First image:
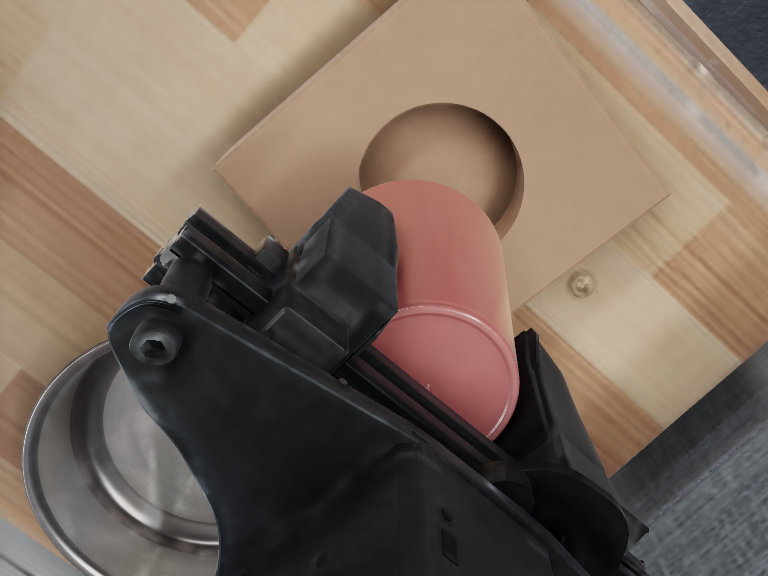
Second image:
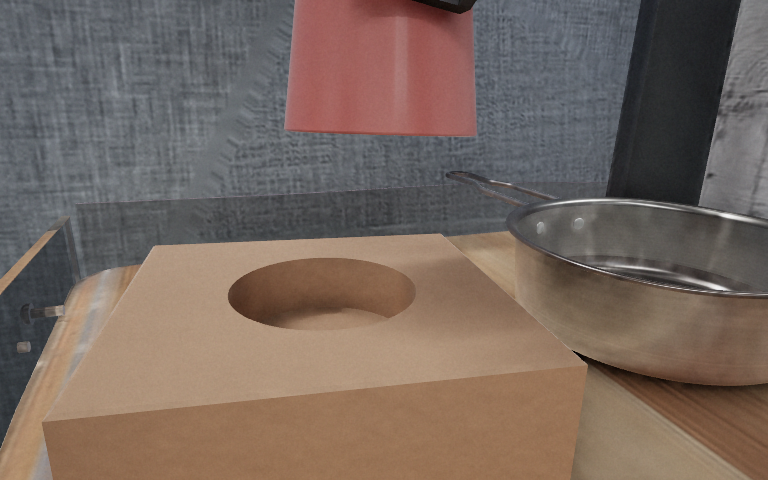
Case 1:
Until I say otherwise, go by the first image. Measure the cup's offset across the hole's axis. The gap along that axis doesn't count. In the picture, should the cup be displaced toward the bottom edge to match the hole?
No
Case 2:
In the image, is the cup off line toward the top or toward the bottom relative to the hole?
Toward the bottom
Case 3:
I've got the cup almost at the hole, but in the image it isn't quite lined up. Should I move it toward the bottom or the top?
top
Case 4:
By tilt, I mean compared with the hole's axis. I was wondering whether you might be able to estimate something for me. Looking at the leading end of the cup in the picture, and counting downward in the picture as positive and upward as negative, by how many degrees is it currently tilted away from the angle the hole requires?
-4°
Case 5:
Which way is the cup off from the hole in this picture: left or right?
left
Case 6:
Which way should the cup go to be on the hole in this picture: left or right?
right
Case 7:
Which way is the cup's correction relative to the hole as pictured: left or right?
Right
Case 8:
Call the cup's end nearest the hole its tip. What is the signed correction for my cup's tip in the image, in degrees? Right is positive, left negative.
2°
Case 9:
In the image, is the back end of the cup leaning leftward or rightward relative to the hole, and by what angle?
Rightward, 2°
